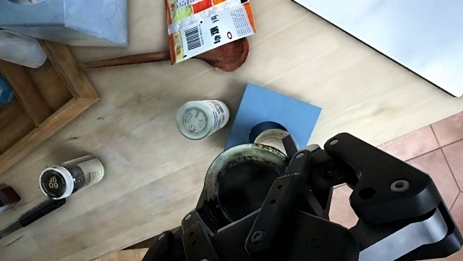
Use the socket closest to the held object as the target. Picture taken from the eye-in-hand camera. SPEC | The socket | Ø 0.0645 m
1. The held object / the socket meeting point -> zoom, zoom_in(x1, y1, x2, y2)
zoom_in(180, 80, 350, 250)
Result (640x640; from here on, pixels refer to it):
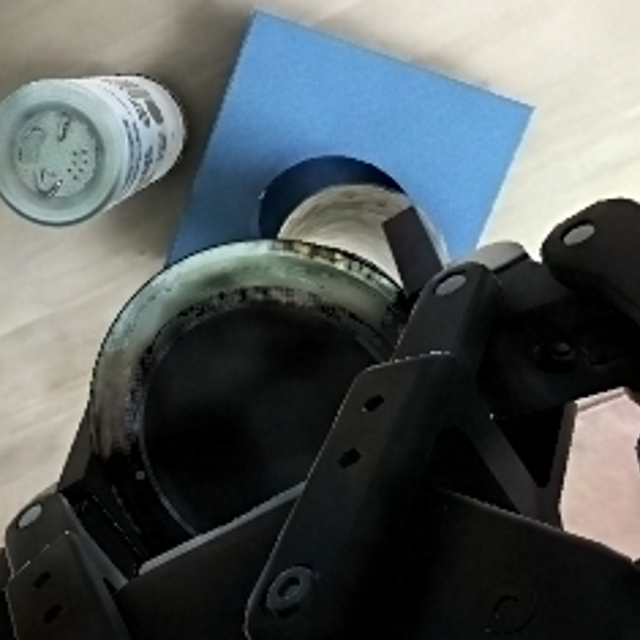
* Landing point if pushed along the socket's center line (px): (358, 257)
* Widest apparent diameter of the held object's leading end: 178 px
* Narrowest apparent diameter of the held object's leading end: 169 px
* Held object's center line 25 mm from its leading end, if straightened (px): (359, 283)
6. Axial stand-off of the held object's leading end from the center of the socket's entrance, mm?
Unclear from nearly end-on: roughly 3 to 40 mm. A look from the side would settle it.
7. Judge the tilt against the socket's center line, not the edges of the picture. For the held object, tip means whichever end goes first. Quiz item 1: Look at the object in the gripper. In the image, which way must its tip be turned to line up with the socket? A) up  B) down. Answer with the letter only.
A
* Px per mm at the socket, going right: 2.6
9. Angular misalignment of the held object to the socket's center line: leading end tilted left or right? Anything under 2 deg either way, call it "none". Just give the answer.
Right
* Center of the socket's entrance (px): (333, 238)
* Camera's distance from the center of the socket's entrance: 36.0 cm
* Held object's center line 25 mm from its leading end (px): (353, 278)
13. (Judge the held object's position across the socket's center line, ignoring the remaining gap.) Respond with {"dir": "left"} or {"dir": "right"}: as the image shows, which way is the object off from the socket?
{"dir": "right"}
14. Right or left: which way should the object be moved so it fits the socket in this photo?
left
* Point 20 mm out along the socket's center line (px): (332, 248)
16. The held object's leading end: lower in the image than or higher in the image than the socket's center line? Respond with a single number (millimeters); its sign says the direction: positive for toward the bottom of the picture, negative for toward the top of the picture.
+7.2
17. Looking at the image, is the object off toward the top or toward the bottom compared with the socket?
It's off toward the bottom of the image.
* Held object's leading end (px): (358, 267)
